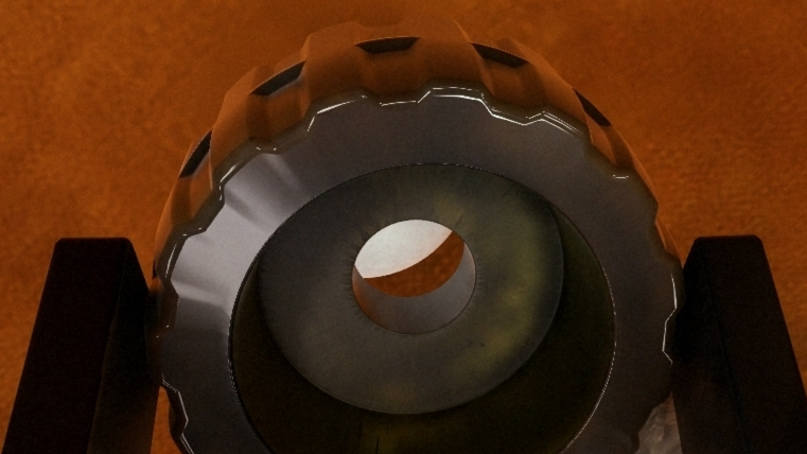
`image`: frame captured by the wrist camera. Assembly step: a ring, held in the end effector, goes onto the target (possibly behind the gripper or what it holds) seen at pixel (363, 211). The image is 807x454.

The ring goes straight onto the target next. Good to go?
No. Tilt the ring's tail end 5° away from the camera, pivoting on its leading end. Shift the ring 6 mm left and 3 mm away from the camera. Then guide it straight on.
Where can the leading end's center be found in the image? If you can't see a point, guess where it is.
(407, 242)
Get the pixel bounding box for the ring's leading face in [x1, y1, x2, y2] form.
[170, 13, 627, 440]
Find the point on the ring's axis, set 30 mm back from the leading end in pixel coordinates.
(426, 341)
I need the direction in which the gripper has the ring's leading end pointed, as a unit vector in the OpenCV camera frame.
[-0.15, -0.32, 0.94]
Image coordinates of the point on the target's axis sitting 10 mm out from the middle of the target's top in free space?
(364, 240)
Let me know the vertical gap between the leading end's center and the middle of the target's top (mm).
18 mm
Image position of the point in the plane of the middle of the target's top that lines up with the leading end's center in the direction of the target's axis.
(401, 190)
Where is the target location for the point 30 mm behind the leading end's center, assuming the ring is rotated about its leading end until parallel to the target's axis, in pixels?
(422, 362)
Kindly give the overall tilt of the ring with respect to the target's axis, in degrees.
5°
